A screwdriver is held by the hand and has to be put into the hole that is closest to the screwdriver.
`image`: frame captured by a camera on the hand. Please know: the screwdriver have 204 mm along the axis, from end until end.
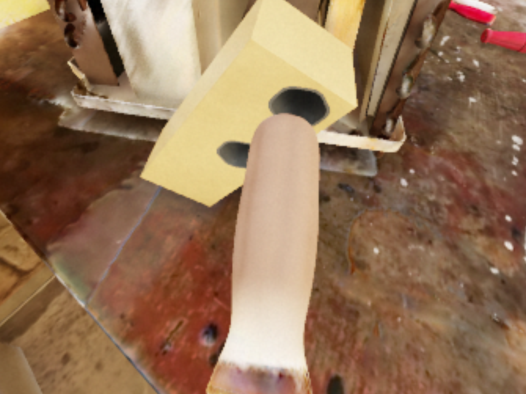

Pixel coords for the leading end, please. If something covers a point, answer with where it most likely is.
(286,124)
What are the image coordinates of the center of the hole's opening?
(298,108)
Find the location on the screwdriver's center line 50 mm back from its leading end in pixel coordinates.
(277,228)
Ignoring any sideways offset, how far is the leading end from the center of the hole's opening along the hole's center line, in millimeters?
31 mm
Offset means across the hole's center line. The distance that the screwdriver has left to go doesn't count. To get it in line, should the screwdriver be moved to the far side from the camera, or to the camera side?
To the far side from the camera, 20 mm.
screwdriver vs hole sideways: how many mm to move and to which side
6 mm, right
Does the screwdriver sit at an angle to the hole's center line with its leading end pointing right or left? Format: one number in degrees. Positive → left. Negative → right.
+1.2
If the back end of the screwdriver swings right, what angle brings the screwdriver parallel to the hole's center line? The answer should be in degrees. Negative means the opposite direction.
-1.2
